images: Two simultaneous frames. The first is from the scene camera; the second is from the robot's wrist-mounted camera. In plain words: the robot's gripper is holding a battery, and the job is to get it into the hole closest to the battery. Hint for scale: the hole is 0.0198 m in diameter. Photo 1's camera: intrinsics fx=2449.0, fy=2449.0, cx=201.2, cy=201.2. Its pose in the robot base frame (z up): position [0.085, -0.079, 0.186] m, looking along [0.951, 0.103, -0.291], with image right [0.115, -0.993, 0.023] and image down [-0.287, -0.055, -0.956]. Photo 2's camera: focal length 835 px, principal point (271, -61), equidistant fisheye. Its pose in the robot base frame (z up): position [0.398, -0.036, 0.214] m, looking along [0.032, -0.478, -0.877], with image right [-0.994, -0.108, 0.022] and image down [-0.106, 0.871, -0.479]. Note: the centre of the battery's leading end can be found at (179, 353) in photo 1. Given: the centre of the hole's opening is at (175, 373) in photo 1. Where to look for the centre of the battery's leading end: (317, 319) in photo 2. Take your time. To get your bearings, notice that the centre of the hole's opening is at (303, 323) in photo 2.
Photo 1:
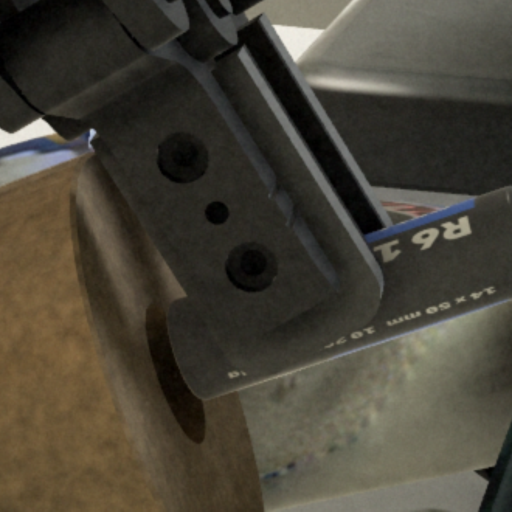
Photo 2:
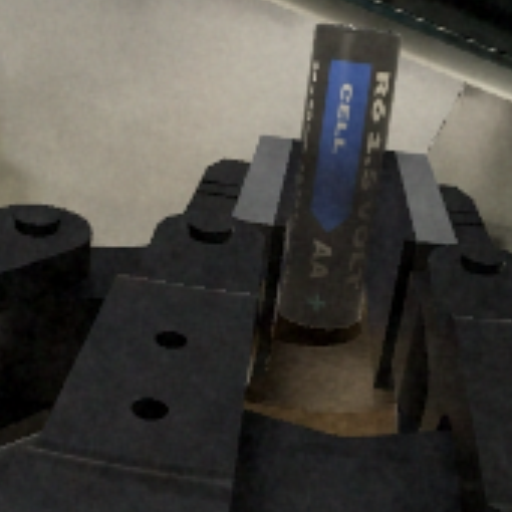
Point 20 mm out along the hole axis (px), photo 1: (314, 324)
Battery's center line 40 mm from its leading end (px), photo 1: (463, 258)
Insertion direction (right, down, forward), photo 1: [-0.92, 0.34, 0.21]
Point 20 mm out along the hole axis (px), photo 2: (317, 212)
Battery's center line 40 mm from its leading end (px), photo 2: (351, 85)
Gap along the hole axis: 2 mm
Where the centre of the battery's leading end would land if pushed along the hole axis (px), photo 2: (315, 330)
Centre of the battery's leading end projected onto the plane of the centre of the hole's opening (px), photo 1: (165, 358)
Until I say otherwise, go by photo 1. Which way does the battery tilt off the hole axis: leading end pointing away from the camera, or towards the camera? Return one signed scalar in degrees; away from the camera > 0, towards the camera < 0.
1
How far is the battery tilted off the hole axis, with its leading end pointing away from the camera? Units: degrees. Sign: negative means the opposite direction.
1
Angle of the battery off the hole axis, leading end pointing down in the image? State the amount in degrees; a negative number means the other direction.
-1
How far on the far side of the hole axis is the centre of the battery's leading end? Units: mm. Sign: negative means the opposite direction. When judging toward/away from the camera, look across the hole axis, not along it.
-3
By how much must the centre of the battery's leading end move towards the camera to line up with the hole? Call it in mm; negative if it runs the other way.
-3
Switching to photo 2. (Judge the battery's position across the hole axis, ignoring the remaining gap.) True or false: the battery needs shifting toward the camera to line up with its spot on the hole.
False
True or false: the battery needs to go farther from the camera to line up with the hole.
True
